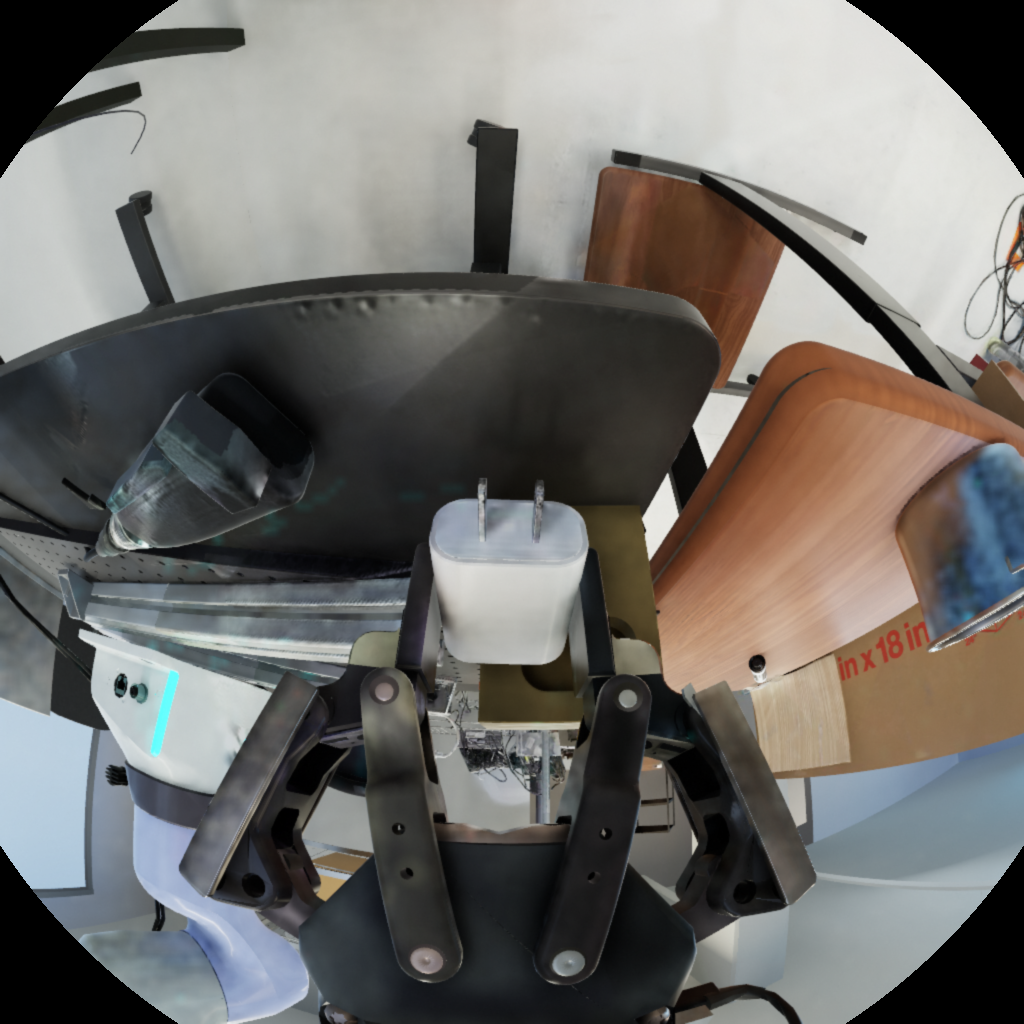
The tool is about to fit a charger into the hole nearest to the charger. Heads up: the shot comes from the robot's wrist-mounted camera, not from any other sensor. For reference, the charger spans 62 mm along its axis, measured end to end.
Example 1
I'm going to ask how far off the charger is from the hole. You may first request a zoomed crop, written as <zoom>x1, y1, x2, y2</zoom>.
<zoom>320, 360, 740, 780</zoom>
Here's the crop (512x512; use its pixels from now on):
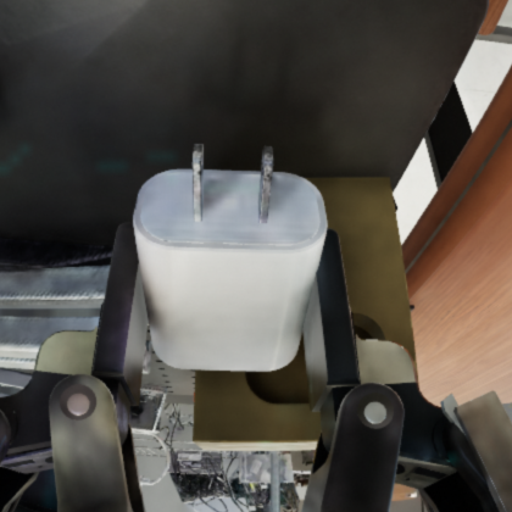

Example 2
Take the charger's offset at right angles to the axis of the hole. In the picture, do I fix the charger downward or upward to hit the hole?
Fix it downward in the picture.

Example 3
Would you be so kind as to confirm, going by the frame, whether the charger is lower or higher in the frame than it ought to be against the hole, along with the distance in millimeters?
Higher, 3.1 mm

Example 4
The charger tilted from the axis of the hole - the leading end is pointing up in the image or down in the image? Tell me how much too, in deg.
15.6° down

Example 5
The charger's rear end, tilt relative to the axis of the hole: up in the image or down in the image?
Up
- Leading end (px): [225, 333]
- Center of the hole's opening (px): [317, 357]
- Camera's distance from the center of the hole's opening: 15.6 cm
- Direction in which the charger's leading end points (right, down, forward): [-0.03, 0.76, 0.65]
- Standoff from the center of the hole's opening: 16.7 mm
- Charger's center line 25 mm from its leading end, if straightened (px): [219, 301]
